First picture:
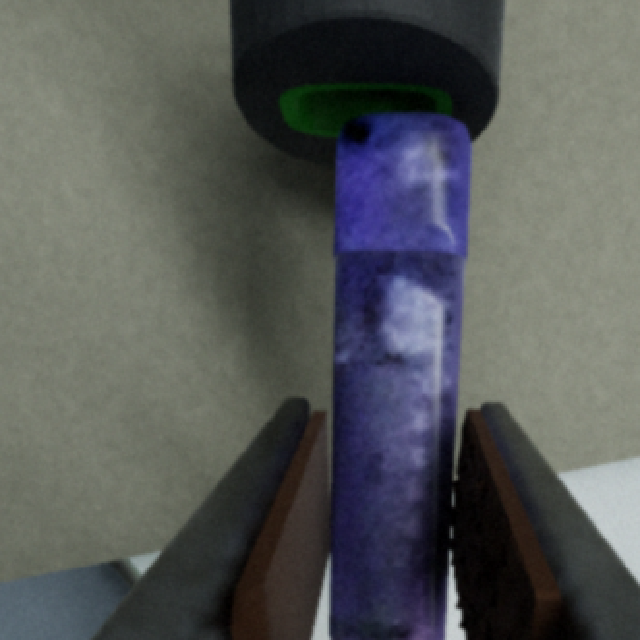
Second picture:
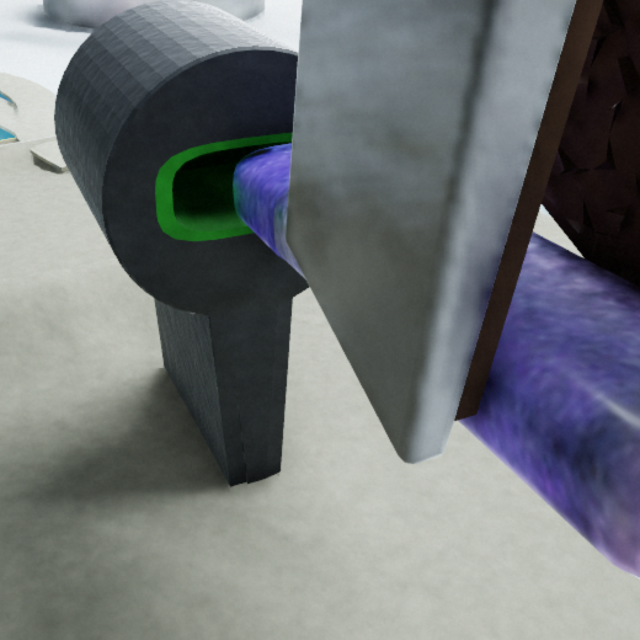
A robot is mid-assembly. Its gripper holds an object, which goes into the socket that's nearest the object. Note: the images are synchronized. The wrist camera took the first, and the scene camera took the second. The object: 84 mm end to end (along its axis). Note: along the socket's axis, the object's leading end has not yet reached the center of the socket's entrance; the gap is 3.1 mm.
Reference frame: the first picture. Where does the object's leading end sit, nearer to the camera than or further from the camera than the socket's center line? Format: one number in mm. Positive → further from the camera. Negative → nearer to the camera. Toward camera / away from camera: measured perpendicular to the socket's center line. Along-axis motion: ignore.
-1.9
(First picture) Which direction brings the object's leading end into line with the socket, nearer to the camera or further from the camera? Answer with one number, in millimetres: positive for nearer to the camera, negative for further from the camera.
-1.9
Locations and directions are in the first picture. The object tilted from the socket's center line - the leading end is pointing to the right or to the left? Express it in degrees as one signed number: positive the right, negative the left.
0
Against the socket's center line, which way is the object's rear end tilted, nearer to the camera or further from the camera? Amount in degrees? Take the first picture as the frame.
4° nearer
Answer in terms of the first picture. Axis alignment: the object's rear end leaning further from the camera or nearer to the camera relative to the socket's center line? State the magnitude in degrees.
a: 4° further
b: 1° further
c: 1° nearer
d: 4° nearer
d
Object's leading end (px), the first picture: (404, 130)
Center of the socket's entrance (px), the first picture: (366, 113)
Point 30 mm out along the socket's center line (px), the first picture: (362, 318)
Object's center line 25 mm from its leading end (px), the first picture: (398, 302)
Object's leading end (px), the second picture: (297, 175)
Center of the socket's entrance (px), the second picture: (249, 186)
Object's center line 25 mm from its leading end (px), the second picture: (373, 228)
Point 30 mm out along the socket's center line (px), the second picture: (334, 269)
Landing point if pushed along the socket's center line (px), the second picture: (289, 168)
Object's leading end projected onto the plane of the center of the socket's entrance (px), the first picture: (404, 106)
